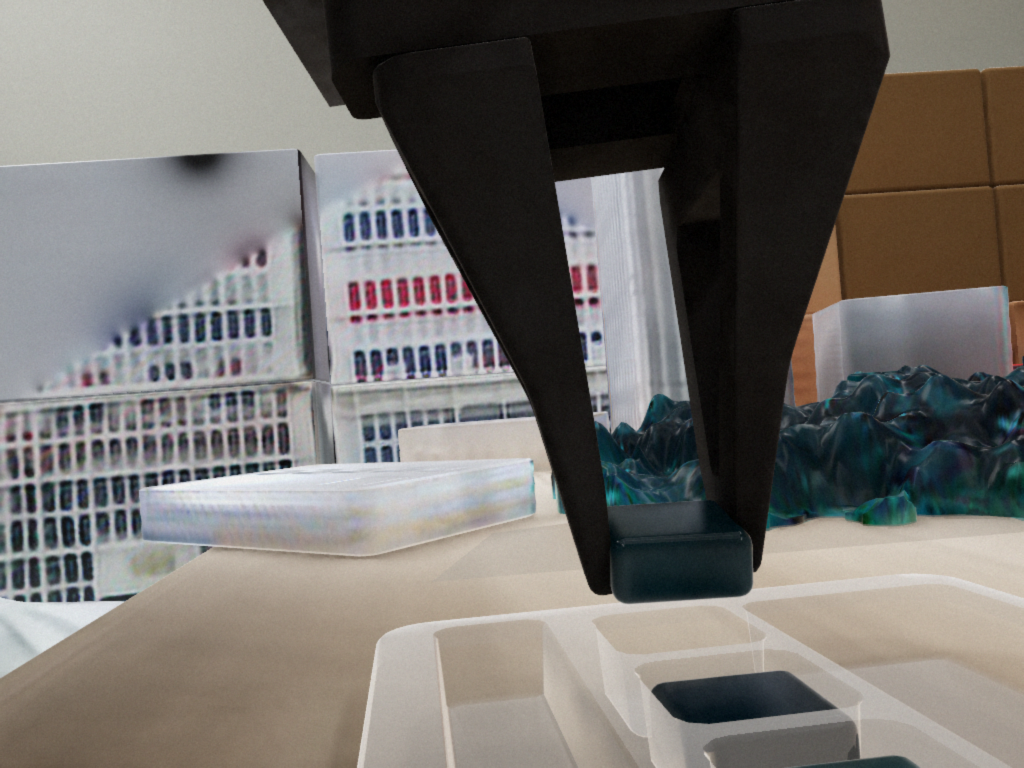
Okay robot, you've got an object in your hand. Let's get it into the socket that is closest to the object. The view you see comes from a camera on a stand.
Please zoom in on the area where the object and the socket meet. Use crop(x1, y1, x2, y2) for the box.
crop(470, 410, 820, 760)
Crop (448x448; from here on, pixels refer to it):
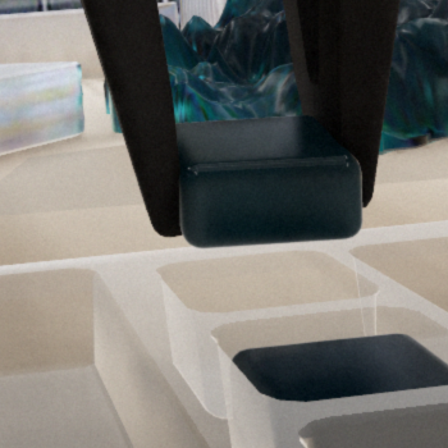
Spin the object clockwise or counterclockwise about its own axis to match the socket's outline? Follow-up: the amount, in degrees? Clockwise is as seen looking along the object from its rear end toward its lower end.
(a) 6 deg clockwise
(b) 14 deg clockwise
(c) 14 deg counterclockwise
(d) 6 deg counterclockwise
d
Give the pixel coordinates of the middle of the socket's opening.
(261, 278)
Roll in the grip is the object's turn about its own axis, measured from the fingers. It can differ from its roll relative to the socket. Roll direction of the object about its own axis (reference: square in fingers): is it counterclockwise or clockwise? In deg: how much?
counterclockwise, 2 deg
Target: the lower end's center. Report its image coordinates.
(257, 217)
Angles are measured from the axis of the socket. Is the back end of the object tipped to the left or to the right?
right
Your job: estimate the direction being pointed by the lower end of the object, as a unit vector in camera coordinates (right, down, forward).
[0.06, 0.99, 0.13]
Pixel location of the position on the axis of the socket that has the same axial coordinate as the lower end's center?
(256, 213)
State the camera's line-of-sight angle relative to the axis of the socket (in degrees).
75 deg
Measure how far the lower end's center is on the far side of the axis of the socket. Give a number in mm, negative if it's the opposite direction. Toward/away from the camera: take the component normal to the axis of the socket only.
-2.3
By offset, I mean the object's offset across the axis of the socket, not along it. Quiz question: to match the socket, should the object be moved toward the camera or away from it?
Away from it
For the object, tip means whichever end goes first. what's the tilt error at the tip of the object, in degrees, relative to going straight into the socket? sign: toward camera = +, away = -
-8°
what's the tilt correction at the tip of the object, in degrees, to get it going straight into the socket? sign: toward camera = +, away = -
+8°
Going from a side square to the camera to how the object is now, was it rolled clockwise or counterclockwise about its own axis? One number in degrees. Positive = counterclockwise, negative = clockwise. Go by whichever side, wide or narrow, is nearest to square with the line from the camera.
11
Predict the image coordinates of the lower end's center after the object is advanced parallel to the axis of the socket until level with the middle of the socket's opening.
(263, 283)
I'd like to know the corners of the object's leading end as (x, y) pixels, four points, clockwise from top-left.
(163, 195), (319, 185), (366, 243), (186, 255)
